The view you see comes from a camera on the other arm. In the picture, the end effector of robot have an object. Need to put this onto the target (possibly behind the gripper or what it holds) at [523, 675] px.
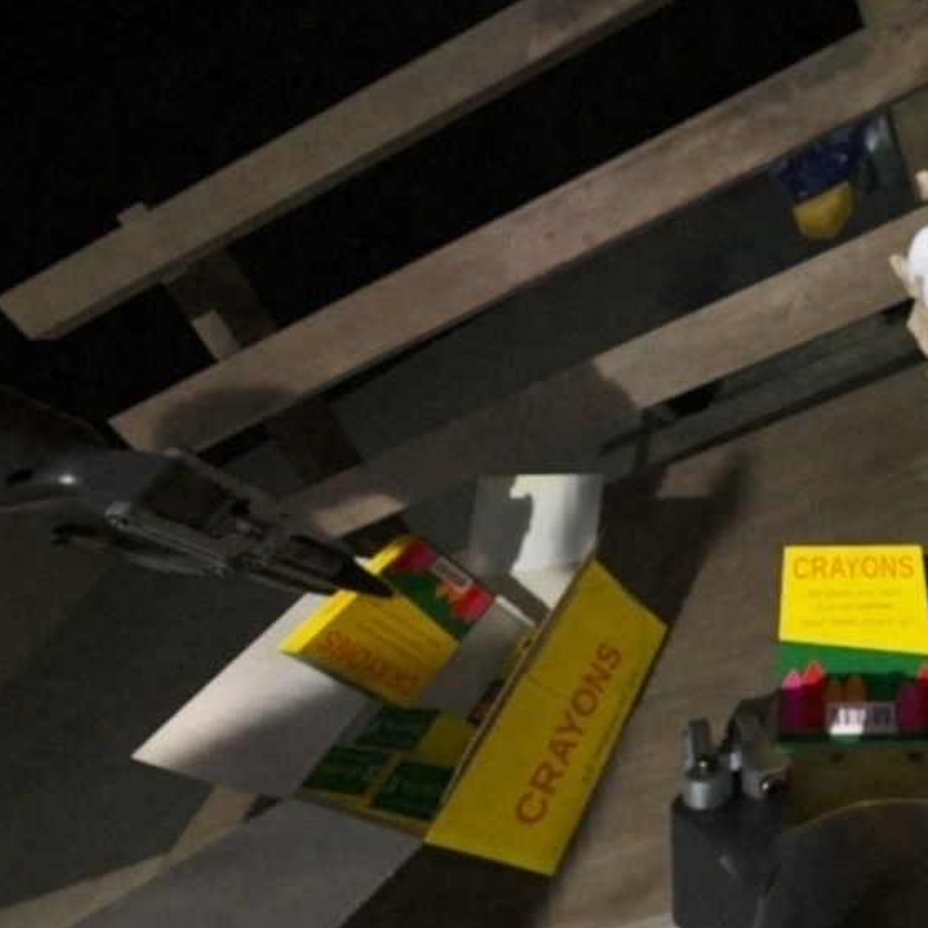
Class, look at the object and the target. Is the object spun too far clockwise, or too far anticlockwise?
anticlockwise
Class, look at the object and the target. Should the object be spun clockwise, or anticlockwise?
clockwise
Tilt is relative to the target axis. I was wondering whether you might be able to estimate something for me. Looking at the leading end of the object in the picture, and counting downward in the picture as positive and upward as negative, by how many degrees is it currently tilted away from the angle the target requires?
+4°
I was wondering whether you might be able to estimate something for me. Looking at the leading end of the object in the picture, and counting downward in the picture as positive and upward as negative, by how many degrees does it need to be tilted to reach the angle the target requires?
-4°
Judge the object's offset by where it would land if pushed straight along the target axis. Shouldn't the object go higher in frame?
Yes
